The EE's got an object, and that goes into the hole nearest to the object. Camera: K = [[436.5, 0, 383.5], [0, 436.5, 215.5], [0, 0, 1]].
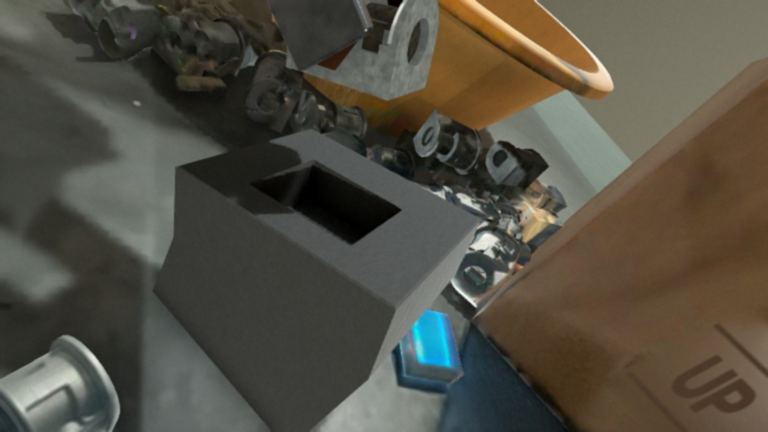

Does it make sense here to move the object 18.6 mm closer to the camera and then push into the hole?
Not yet. Swing the object's back end 5 deg right, pivoting on its leading end. Roll it 3 deg clockwise, as seen from its back end. Then make that move, and push it straight in.
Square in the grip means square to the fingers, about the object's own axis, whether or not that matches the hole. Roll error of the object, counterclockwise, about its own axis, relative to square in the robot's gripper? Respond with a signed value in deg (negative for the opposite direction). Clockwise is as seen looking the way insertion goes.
+2
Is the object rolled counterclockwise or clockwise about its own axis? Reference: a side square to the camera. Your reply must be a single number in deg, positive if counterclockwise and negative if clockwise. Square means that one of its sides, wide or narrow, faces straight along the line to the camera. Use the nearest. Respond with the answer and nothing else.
-29
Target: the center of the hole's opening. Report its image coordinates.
x=329, y=197
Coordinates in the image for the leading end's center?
x=358, y=77
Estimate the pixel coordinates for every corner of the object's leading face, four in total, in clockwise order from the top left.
x=285, y=67, x=335, y=59, x=425, y=87, x=387, y=100
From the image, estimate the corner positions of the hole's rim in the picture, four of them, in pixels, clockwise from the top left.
x=248, y=183, x=313, y=159, x=403, y=209, x=350, y=246
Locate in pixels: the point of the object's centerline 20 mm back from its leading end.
x=368, y=11
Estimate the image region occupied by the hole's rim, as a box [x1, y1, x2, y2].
[248, 159, 403, 246]
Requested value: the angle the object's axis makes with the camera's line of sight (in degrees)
77 deg
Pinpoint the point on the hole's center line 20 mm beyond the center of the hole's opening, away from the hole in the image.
x=342, y=142
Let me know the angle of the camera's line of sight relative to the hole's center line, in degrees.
59 deg
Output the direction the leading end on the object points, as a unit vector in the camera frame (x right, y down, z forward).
[-0.18, 0.85, 0.50]
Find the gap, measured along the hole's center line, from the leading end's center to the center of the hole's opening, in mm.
35.6 mm
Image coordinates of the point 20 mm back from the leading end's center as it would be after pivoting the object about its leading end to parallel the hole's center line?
x=374, y=13
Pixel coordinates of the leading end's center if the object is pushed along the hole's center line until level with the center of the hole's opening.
x=335, y=172
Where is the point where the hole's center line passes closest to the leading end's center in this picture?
x=354, y=94
